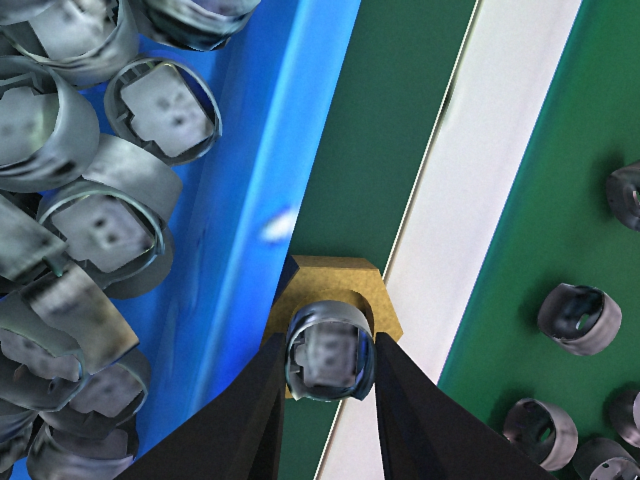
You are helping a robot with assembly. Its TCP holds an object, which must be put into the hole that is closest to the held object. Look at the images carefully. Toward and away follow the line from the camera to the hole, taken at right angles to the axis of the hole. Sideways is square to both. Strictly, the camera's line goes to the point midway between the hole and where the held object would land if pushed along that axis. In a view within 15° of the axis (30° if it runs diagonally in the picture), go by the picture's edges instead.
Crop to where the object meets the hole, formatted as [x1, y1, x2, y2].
[230, 260, 410, 440]
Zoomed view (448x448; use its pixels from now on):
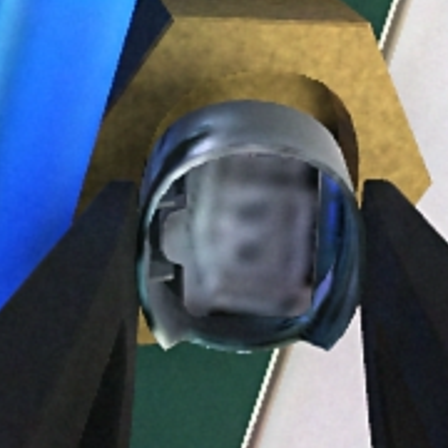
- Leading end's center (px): [244, 208]
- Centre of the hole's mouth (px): [252, 187]
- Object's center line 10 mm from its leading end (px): [249, 252]
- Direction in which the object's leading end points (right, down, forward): [-0.04, -0.23, 0.97]
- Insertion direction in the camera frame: [-0.26, -0.24, 0.93]
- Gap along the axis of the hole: 11.6 mm
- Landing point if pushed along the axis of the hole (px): [220, 166]

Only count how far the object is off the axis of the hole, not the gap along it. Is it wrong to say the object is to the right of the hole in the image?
Yes

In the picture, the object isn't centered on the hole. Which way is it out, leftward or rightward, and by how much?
Leftward, 2.3 mm

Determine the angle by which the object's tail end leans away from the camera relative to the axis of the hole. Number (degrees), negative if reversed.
-7

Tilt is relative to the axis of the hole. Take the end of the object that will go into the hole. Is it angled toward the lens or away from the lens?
Away from the lens

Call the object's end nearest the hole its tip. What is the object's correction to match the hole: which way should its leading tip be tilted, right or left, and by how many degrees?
Left, 11 degrees

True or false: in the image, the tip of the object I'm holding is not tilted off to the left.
True

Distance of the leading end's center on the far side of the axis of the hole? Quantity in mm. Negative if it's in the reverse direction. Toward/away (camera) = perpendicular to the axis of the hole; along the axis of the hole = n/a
-5.3

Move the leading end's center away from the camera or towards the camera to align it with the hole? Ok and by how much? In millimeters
Away, 5.3 mm
